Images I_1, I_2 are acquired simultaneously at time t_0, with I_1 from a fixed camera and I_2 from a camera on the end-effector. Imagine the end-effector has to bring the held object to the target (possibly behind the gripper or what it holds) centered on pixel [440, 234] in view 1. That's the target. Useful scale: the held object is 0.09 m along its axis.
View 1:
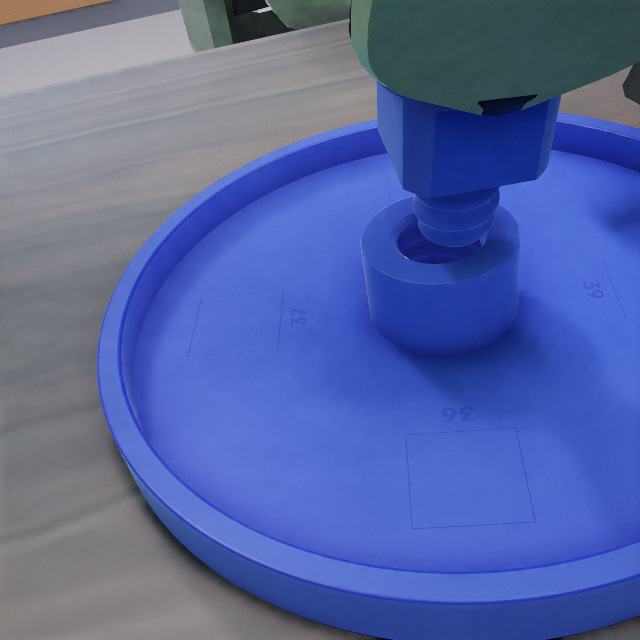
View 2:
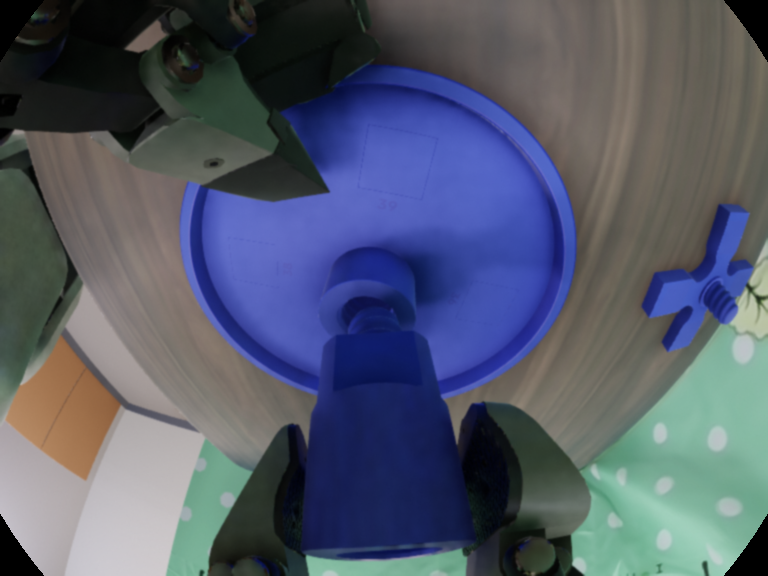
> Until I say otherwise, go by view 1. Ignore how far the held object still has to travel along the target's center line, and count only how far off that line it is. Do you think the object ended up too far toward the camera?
Yes
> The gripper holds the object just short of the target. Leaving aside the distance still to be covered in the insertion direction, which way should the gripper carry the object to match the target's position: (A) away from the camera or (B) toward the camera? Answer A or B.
A
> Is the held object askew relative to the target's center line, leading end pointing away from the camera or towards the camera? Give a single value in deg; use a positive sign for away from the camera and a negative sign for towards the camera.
6
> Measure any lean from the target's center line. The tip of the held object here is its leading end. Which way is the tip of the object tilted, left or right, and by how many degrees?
Left, 5 degrees
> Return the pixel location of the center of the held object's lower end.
(451, 228)
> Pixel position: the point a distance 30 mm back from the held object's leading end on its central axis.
(459, 132)
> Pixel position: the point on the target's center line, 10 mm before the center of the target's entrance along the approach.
(438, 203)
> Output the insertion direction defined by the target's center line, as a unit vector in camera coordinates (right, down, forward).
[0.15, 0.74, 0.65]
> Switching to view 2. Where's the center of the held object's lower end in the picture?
(374, 321)
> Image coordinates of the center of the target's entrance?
(366, 318)
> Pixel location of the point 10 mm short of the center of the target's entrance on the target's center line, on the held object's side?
(364, 335)
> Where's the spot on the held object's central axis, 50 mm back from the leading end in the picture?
(380, 425)
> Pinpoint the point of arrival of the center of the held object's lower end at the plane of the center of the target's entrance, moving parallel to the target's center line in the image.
(374, 315)
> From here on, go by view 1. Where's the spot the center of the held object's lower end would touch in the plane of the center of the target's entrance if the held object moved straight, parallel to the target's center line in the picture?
(452, 239)
